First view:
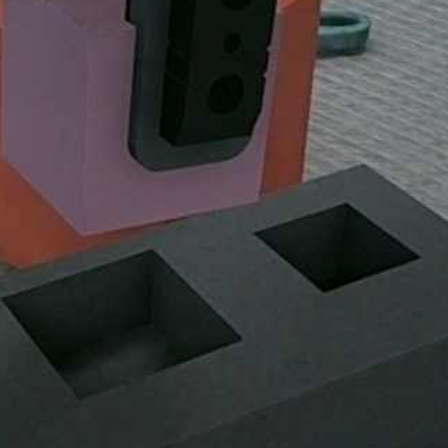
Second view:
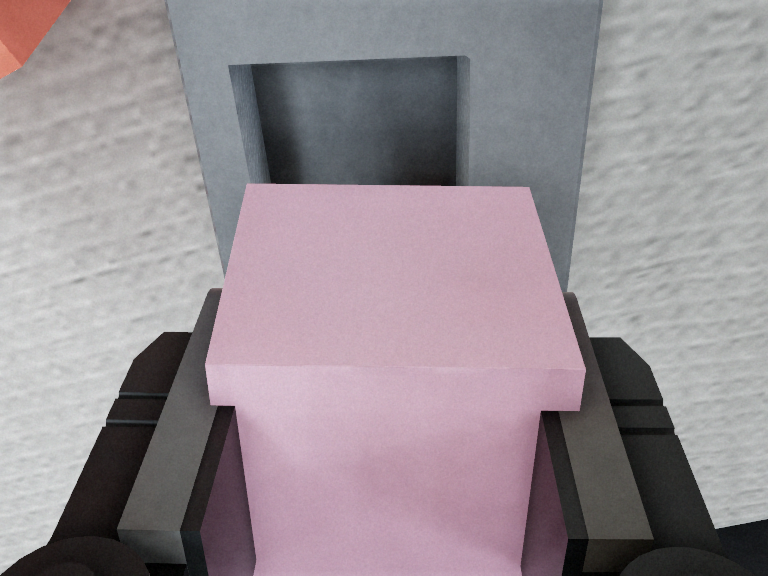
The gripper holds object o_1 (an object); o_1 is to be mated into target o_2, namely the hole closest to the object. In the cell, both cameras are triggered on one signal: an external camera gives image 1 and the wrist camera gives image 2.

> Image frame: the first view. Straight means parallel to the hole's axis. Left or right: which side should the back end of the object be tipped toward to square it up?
Left
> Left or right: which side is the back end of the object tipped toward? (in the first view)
Right
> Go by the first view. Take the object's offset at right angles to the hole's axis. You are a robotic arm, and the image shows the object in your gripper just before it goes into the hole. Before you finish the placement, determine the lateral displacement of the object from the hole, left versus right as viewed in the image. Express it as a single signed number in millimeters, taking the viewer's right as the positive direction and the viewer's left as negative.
+1.5 mm
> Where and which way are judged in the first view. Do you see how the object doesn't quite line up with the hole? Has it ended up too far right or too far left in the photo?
It's ended up too far right.
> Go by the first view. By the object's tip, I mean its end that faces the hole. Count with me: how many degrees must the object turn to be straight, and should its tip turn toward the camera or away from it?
5 degrees, away from the camera.
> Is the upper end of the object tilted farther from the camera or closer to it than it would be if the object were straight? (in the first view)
farther
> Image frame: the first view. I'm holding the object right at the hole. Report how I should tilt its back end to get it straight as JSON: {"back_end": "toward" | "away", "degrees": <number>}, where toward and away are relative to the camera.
{"back_end": "toward", "degrees": 5}
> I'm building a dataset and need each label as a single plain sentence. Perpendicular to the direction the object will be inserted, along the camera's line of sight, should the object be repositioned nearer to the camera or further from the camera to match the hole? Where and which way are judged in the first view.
It should be repositioned further from the camera.
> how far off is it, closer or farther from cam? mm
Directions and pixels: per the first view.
closer, 4.1 mm
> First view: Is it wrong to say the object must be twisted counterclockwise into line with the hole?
No
